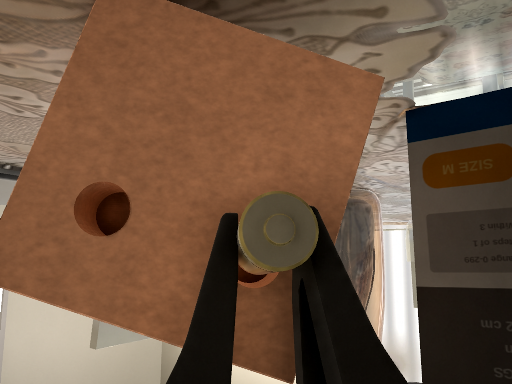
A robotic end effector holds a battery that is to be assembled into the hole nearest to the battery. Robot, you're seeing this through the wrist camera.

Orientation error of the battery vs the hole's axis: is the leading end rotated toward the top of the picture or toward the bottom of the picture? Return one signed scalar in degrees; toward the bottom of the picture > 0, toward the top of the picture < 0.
+3.5
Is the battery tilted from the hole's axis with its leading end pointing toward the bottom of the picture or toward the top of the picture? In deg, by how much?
Down, 3.5°
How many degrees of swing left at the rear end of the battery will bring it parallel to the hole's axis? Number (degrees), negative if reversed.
-0.4
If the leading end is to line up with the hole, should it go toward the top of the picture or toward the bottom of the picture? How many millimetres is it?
Down, 3.0 mm
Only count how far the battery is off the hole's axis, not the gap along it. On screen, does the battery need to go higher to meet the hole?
No
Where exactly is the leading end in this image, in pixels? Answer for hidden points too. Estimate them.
(258,249)
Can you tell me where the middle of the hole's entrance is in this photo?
(254,260)
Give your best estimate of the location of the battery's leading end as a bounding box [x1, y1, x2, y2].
[233, 225, 282, 274]
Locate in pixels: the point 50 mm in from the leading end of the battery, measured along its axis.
(280,228)
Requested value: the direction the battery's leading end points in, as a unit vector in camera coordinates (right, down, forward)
[-0.07, 0.20, 0.98]
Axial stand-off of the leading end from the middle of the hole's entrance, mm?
Can't tell exactly from nearly end-on: probably 0 to 7 mm. A side view would settle it.
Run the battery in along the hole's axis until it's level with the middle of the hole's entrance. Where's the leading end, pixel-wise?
(257,249)
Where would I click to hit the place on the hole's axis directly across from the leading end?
(255,260)
